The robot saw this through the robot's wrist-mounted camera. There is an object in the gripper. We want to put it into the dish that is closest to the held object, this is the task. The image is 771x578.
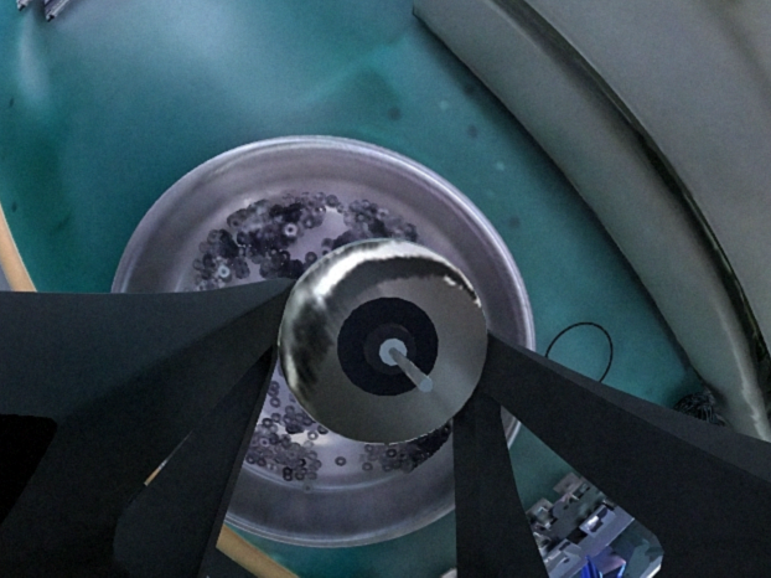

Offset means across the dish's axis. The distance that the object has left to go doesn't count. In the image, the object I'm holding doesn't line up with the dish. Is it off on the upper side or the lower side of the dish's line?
upper
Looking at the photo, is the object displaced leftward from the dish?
No
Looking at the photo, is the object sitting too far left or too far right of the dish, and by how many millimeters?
Too far right, 18.6 mm
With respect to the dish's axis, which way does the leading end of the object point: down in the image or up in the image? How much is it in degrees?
down, 5.2°
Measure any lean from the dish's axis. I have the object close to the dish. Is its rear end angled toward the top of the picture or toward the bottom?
Top
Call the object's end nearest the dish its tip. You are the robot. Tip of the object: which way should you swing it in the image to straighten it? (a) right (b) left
a
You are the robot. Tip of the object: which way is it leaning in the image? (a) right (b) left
b
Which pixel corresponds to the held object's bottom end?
(384, 342)
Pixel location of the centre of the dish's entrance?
(308, 376)
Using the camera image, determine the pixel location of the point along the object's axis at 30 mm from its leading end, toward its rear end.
(422, 382)
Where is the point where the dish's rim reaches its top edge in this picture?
(308, 148)
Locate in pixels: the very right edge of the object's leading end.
(481, 337)
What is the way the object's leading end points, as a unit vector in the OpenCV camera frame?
[-0.18, 0.18, 0.97]
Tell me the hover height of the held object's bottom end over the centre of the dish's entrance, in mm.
29.8 mm
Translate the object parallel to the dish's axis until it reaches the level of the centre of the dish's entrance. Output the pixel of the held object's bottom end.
(375, 316)
